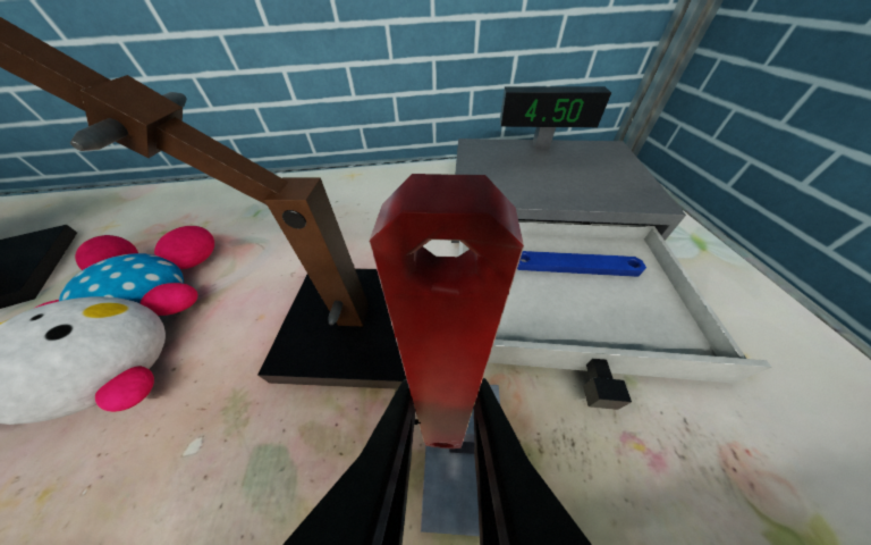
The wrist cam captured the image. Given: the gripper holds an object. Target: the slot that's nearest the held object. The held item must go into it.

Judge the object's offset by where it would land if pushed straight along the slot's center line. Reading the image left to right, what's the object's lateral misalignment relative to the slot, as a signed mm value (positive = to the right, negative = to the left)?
-14.1 mm
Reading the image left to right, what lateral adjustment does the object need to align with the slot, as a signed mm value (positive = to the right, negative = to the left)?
+14.1 mm
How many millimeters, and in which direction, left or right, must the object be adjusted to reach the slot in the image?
14.1 mm, right
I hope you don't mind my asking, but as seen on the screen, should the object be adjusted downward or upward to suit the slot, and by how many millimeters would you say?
Downward, 1.0 mm
